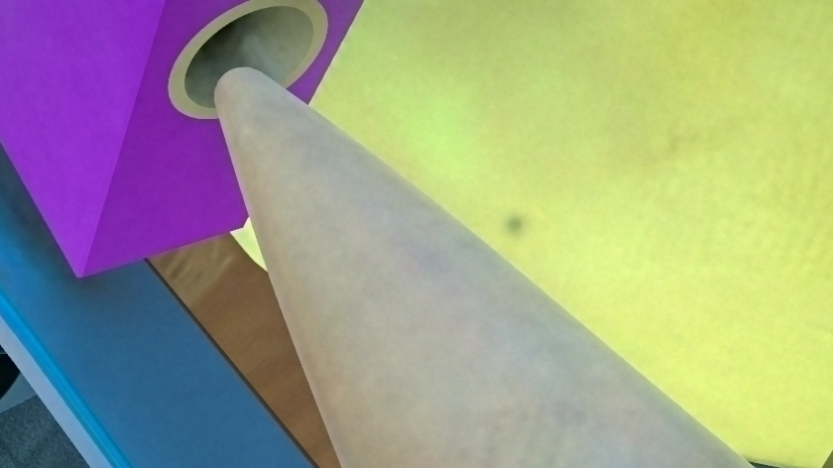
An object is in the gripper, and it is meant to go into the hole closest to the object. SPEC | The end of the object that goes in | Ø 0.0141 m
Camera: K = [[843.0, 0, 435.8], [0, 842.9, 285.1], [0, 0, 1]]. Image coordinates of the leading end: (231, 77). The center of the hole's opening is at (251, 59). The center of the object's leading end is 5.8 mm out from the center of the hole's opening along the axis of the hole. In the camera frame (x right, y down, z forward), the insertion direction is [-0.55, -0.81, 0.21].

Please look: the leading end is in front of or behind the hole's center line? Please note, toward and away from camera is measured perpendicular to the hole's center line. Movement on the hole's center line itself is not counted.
in front

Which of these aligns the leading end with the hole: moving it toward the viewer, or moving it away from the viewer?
away

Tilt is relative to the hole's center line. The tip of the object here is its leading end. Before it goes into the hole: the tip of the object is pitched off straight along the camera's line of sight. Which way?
Away from the lens

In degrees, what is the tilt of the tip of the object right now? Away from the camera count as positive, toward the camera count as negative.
+7.5°

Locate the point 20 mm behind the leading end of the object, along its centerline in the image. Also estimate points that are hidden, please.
(345, 242)

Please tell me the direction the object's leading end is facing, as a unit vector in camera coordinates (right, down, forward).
[-0.55, -0.76, 0.33]

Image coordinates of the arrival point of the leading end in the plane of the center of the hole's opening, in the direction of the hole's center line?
(199, 29)

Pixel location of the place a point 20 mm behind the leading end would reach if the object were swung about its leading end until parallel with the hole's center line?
(347, 255)

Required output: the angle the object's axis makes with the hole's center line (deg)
7.7°
